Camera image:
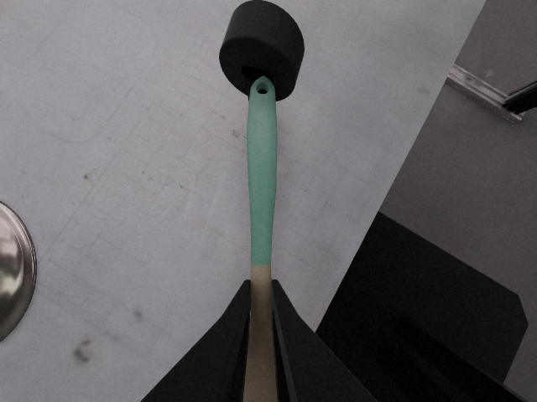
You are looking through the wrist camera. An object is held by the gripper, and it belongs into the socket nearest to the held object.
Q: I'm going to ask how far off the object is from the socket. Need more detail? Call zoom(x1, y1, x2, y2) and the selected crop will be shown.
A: zoom(210, 50, 330, 170)
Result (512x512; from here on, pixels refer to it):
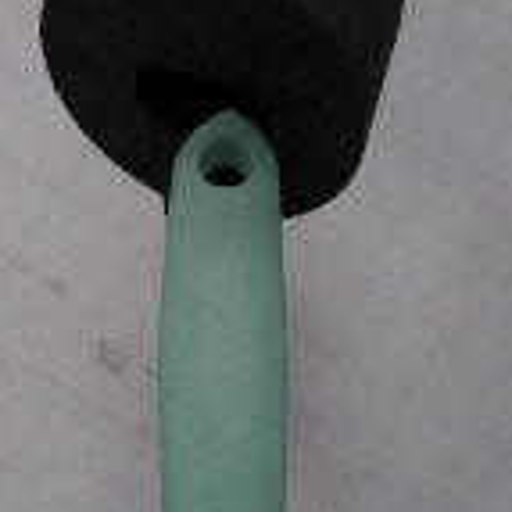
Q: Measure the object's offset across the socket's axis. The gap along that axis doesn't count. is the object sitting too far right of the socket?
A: yes
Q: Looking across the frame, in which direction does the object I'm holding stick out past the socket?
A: To the right.
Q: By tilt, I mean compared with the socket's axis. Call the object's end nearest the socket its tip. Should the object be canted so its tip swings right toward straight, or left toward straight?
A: Right
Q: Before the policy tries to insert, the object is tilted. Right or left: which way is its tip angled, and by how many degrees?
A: Left, 15.3 degrees
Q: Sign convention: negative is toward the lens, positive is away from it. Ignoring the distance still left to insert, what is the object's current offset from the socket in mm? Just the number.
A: -1.6
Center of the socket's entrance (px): (203, 110)
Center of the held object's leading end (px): (228, 124)
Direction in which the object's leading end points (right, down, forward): [0.00, -1.00, 0.08]
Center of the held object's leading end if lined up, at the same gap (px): (200, 119)
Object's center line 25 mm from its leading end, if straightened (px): (178, 287)
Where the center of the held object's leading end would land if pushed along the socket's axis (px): (231, 115)
